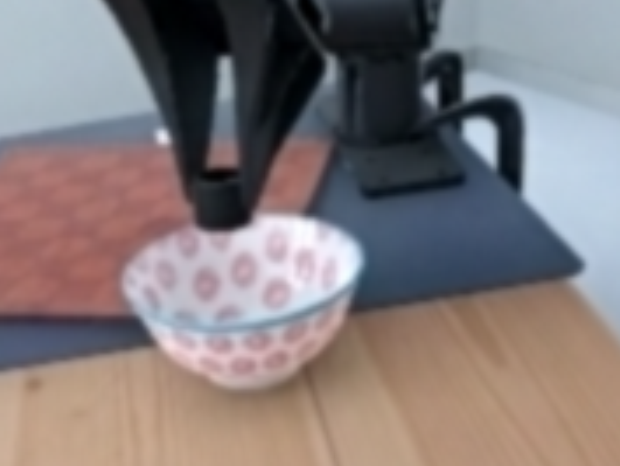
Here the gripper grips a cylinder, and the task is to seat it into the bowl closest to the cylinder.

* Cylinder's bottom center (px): x=223, y=223
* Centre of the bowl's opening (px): x=242, y=265
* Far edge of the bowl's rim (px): x=235, y=217
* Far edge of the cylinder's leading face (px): x=222, y=214
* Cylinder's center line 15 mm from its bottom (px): x=221, y=194
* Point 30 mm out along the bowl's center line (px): x=235, y=209
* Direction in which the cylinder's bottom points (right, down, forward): [0.08, 0.88, 0.46]
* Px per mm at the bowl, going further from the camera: 0.9
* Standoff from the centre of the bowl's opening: 22 mm
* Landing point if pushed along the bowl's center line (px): x=228, y=263
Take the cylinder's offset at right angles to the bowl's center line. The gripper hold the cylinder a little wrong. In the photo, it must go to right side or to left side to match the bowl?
Right side
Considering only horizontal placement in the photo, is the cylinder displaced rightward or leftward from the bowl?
It's displaced leftward.
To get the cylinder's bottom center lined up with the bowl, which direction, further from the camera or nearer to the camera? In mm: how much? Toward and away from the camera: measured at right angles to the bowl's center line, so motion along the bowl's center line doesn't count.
Unclear from this view: probably between 11 mm nearer and 6 mm further. I'd look again from closer, or from another side.
